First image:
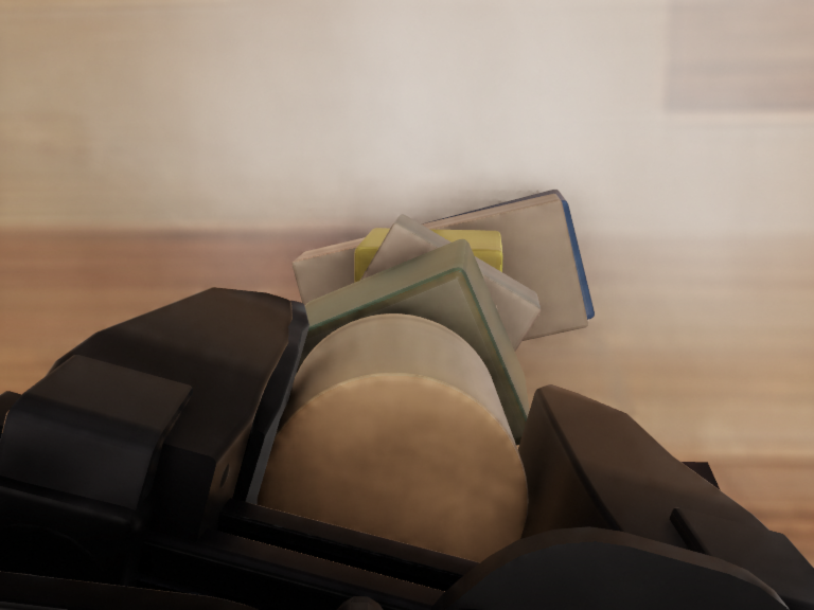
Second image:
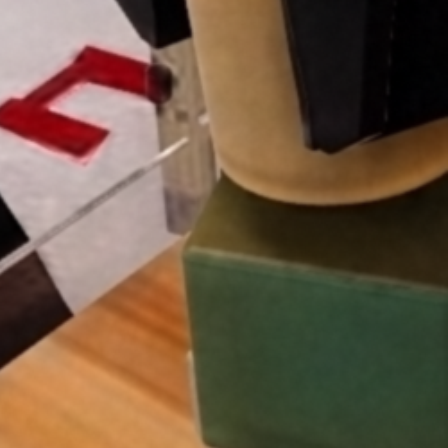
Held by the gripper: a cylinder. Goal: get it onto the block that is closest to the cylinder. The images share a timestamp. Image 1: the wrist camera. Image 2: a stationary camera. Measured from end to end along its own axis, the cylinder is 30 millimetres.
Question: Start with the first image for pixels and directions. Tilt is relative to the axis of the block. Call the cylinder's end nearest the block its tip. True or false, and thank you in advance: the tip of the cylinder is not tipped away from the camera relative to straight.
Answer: False
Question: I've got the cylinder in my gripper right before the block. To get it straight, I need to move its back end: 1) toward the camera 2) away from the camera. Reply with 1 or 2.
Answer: 2
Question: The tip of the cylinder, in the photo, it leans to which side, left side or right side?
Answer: left
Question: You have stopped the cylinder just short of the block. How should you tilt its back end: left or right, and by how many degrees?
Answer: Left, 5°
